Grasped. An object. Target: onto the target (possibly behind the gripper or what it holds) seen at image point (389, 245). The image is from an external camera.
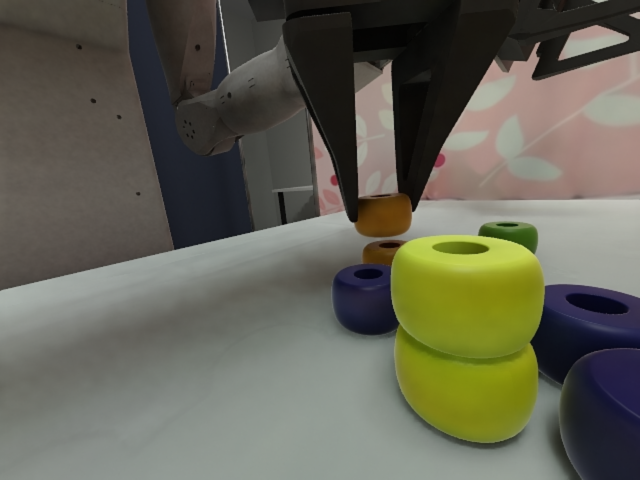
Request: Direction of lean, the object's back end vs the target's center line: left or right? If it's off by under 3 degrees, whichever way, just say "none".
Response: none

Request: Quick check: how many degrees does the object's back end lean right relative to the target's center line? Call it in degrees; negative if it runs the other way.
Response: -1

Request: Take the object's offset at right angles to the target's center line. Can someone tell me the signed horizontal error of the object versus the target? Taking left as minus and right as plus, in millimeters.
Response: -3.2 mm

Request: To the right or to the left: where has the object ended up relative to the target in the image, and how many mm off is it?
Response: To the left, 3.2 mm

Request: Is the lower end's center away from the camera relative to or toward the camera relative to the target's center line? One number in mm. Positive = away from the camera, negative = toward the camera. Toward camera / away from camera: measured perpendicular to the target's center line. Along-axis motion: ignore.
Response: 2.8

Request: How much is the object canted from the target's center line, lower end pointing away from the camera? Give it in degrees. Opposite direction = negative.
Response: 1
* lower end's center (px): (382, 232)
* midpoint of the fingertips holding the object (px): (380, 214)
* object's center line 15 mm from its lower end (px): (381, 202)
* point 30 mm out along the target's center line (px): (387, 184)
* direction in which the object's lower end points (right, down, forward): [0.11, 0.97, 0.24]
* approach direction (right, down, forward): [0.09, 0.97, 0.23]
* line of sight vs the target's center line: 75 degrees

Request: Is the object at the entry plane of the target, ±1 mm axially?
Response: no
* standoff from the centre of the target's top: 6.2 mm
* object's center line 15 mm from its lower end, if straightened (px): (381, 202)
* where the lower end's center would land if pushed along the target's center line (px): (383, 243)
